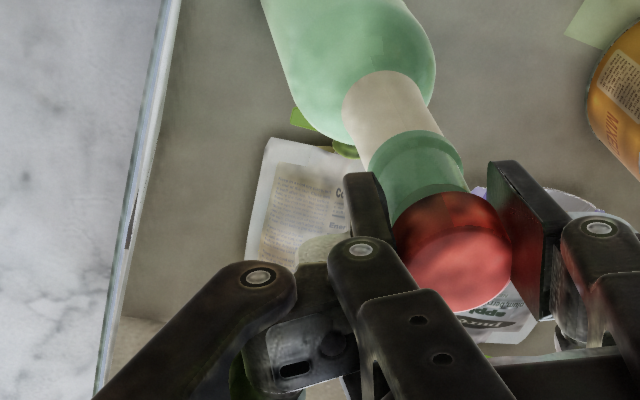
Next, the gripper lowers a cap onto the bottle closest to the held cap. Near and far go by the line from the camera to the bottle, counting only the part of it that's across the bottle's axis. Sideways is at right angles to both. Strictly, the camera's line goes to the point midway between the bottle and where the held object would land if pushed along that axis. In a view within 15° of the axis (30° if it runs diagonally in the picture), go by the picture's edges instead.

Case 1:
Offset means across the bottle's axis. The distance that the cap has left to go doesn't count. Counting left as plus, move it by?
0.6 mm
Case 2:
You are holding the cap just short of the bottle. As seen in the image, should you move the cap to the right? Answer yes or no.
No
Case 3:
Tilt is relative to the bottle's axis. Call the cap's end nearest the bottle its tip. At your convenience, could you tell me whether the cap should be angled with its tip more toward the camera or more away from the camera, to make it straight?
Away
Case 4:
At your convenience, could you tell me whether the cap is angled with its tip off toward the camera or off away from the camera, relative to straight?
Toward
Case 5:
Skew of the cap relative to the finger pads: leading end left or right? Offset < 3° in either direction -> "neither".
neither
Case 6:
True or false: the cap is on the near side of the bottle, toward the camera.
False
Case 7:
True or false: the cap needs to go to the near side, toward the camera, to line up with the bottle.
True
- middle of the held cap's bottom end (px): (444, 235)
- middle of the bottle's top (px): (435, 221)
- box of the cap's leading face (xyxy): [389, 190, 500, 277]
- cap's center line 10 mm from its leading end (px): (455, 263)
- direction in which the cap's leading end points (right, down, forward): [-0.10, -0.57, 0.81]
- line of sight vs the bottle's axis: 38°
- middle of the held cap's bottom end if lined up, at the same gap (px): (439, 231)
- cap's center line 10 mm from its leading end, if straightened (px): (456, 262)
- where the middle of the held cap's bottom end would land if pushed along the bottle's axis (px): (440, 225)
